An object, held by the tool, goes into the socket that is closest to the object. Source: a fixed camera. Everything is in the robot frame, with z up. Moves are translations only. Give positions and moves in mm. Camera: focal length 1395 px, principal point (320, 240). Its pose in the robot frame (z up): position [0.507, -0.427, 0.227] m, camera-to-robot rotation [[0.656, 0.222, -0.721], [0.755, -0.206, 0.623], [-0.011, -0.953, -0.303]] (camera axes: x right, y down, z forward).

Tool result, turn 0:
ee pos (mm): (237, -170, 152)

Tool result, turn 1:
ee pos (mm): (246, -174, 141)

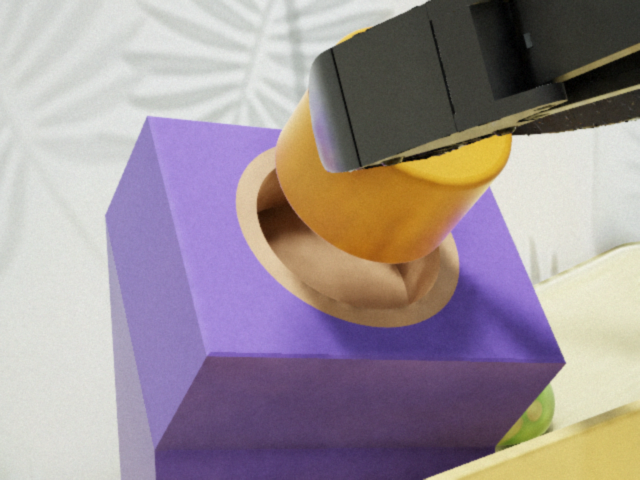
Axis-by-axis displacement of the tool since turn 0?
(9, -4, -11)
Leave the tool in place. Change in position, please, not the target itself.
(0, 0, 0)
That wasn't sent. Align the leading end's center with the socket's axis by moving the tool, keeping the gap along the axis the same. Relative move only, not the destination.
(3, 0, -2)
